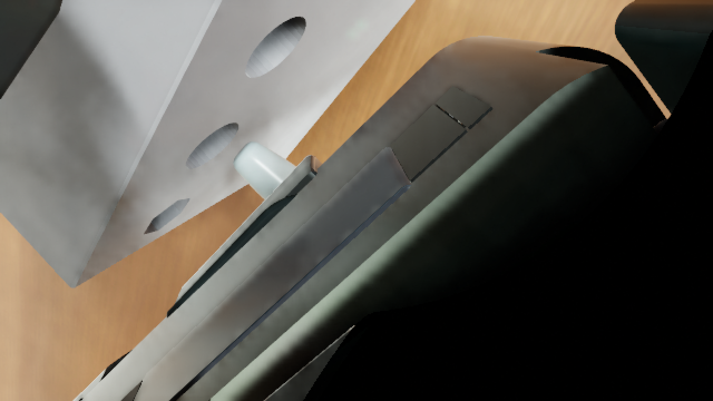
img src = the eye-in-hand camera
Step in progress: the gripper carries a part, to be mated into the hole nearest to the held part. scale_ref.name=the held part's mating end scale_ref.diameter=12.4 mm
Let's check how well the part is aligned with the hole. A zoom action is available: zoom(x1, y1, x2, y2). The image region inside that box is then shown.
zoom(180, 70, 330, 220)
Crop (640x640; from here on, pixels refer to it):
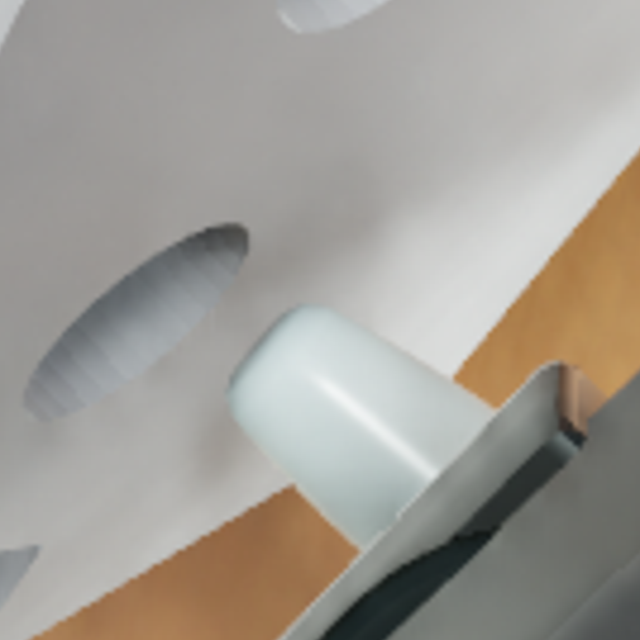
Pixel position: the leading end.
(258, 343)
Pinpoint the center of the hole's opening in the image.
(139, 323)
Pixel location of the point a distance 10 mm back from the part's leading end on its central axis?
(402, 460)
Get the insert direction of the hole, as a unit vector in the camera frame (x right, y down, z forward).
[-0.68, -0.73, 0.00]
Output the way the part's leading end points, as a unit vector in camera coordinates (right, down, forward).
[-0.72, -0.62, -0.32]
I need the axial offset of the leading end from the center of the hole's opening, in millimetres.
4.0 mm
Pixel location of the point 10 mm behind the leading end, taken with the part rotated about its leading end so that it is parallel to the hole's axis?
(385, 478)
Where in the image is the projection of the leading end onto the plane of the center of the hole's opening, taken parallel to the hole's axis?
(207, 289)
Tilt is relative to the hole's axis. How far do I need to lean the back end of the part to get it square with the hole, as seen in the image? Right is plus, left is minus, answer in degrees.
-8°
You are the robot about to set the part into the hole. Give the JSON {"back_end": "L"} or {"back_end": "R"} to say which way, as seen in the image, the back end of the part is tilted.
{"back_end": "R"}
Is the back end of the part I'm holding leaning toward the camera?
No.
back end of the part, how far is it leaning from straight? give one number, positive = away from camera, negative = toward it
+18°
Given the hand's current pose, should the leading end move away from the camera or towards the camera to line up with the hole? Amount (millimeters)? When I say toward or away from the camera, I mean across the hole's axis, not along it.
Towards, 3.3 mm
